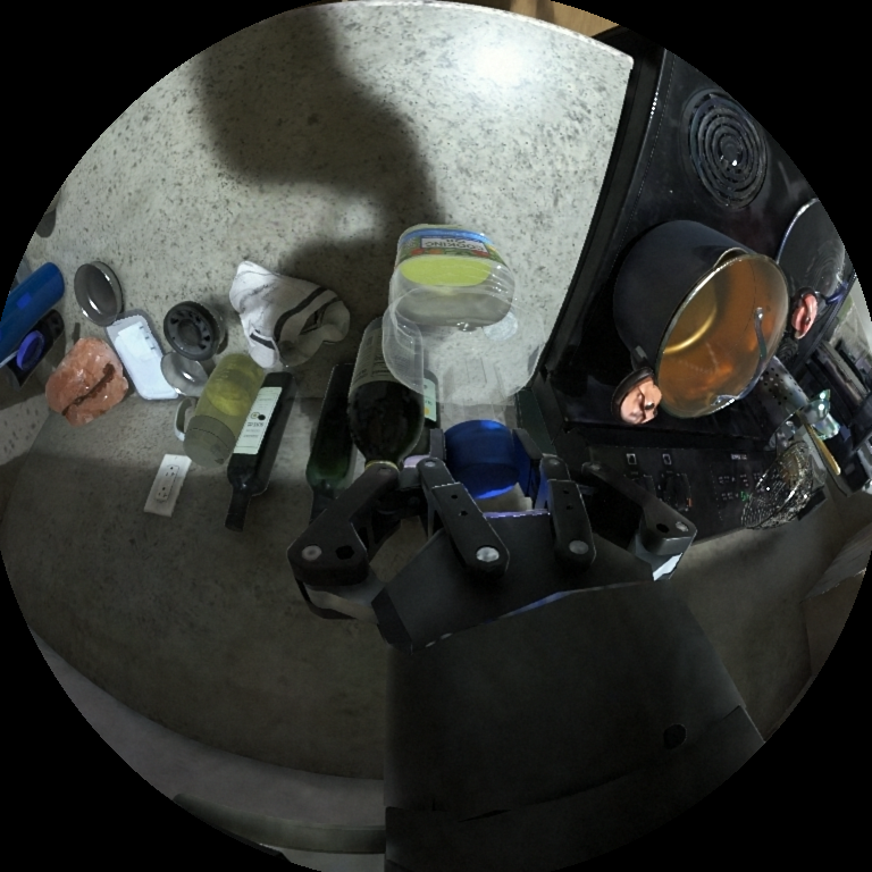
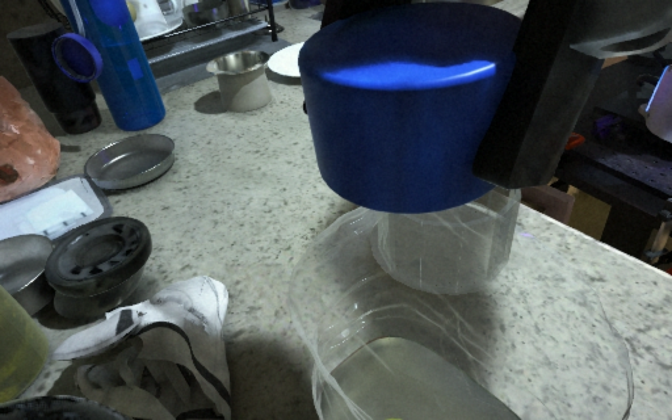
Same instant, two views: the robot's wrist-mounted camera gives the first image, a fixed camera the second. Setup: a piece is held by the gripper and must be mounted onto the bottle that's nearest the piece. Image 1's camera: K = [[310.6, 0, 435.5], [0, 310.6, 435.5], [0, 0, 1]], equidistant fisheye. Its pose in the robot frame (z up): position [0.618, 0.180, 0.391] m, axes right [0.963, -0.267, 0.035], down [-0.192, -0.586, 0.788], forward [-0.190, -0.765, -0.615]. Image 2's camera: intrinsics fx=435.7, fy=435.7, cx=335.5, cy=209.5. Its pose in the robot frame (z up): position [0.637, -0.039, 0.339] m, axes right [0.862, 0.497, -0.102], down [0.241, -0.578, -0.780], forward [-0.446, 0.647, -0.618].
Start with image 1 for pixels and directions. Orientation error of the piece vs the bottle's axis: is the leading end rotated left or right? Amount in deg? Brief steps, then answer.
Leading end at (475, 441)
20 mm back along its center line: (479, 472)
If it were straight, that would be at (479, 471)
The difference has a component of 0.6 px left
At about 1.88 px/mm, that's 0.6 / 1.88 = 0.3 mm
Its tail end leans asin(0.3 / 20) = 1° that way, so its leading end points right
Answer: Right, 1°
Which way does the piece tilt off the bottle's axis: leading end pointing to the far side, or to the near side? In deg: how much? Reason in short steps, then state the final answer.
Leading end at (475, 441)
20 mm back along its center line: (479, 472)
If it were straight, that would be at (479, 471)
The difference has a component of 0.8 px to the far side
At about 0.96 px/mm, that's 0.8 / 0.96 = 0.8 mm
Its tail end leans asin(0.8 / 20) = 2° that way, so its leading end points to the near side
Answer: Near side, 2°
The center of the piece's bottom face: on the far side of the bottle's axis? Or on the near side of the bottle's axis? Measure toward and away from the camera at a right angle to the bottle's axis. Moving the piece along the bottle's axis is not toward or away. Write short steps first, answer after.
Image 1: leading end at (475, 441), bottle at (475, 405)
Image 2: leading end at (412, 154), bottle at (446, 181)
Let g be the gap along the axis, d the offset away from image 1's camera, and s the offset to the right in image 1
s ≈ -3.1 mm
In image 1 it looks 19.8 mm out along the axis: 0.73 g + 0.68 d + 0.01 s = 19.8
In image 2 it looks 5.5 mm out along the axis: 0.82 g - 0.53 d - 0.21 s = 5.5
Solving: g = 14.6 mm, d = 13.5 mm
Answer: Far side
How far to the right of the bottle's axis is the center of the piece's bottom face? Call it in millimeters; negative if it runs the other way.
-3.1
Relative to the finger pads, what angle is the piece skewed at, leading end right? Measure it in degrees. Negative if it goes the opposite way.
0
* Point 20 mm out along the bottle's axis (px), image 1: (480, 433)
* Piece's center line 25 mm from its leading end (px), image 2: (408, 41)
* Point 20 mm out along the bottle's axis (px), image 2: (451, 109)
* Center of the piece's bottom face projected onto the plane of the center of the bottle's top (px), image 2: (411, 206)
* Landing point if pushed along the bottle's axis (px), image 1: (472, 421)
